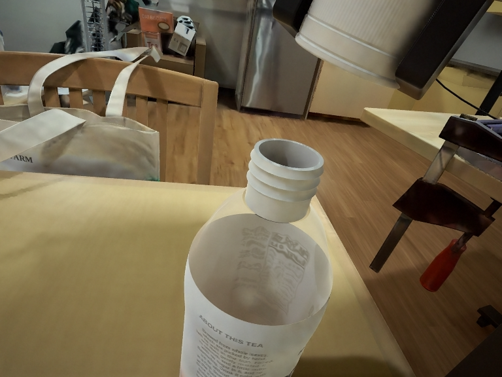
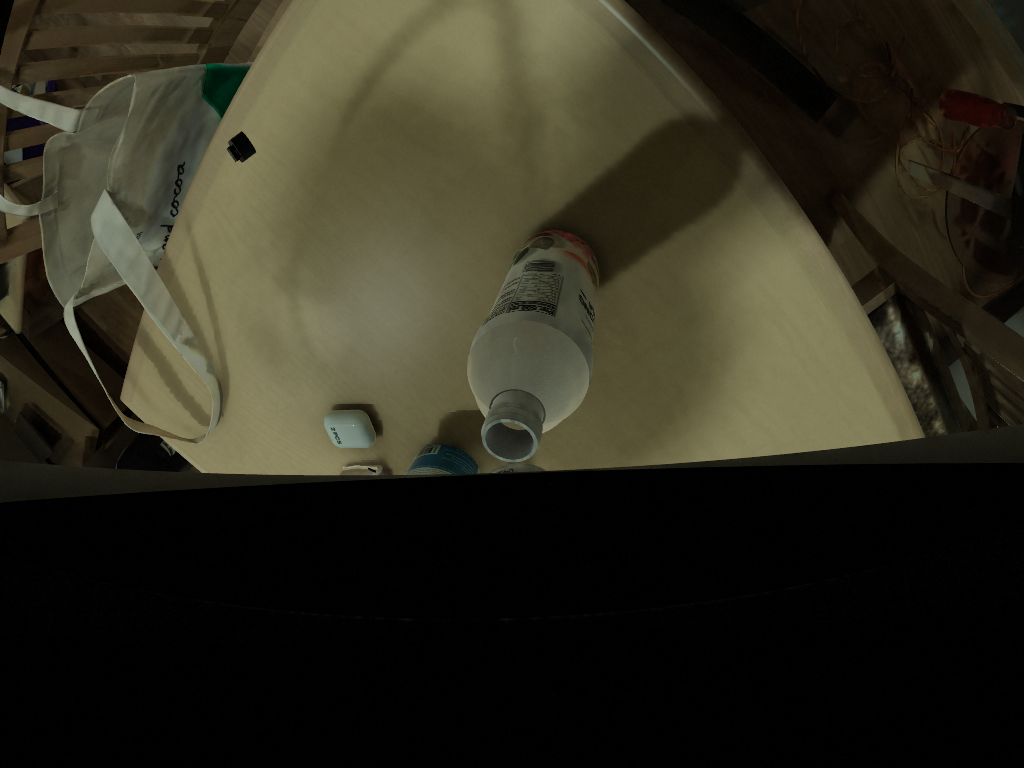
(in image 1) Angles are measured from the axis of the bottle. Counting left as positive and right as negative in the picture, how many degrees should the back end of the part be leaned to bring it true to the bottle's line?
11°
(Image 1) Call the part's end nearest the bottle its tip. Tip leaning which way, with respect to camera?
Away from the camera.
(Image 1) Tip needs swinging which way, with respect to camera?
Toward the camera.
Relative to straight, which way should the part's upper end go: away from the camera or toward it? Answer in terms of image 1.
Its upper end should go away from the camera.
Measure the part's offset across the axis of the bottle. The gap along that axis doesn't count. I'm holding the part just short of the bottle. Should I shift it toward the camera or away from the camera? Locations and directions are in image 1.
I should shift it away from the camera.
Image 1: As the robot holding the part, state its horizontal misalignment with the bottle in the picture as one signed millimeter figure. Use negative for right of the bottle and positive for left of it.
-9.5 mm
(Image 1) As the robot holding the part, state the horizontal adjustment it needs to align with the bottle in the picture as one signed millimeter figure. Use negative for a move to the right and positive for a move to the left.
+9.5 mm
